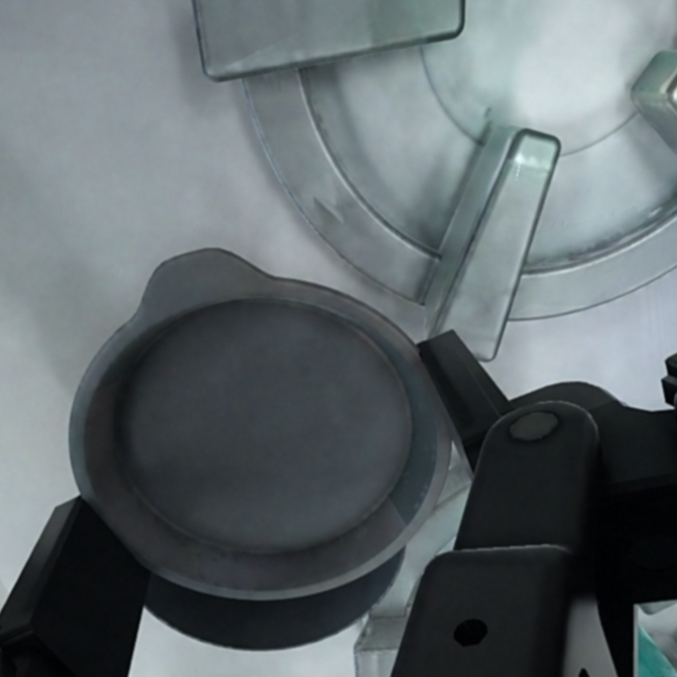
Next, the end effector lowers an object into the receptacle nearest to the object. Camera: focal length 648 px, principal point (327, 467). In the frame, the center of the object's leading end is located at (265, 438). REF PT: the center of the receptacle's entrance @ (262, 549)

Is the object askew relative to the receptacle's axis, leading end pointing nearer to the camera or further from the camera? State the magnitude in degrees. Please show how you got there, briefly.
Leading end at (265, 438)
10 mm back along its center line: (265, 468)
If it were straight, that would be at (264, 466)
The difference has a component of 1.7 px further from the camera
At about 4.89 px/mm, that's 1.7 / 4.89 = 0.3 mm
Its rear end leans asin(0.3 / 10) = 2° that way, so its leading end points nearer to the camera
Answer: 2° nearer
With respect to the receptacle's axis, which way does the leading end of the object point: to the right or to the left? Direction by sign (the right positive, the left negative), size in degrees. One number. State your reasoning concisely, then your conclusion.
Leading end at (265, 438)
10 mm back along its center line: (265, 468)
If it were straight, that would be at (264, 466)
The difference has a component of 0.7 px to the right
At about 5.79 px/mm, that's 0.7 / 5.79 = 0.1 mm
Its rear end leans asin(0.1 / 10) = 1° that way, so its leading end points to the left
Answer: -1
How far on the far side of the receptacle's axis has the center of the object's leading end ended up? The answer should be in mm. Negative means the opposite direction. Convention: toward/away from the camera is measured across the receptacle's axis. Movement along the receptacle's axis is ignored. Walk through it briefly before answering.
Leading end at (265, 438), receptacle at (262, 549)
Gap along the axis ≈ 3.1 mm
Pushed straight in, it lands at (265, 430)
Its miss has a component of 119.0 px nearer to the camera
Scale that way ≈ 4.09 px/mm
Offset = 119.0 / 4.09 = 29.1 mm
Answer: -29.1
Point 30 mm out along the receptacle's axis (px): (260, 659)
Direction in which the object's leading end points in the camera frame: [-0.08, -0.56, 0.82]
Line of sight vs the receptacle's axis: 39°
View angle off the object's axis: 31°
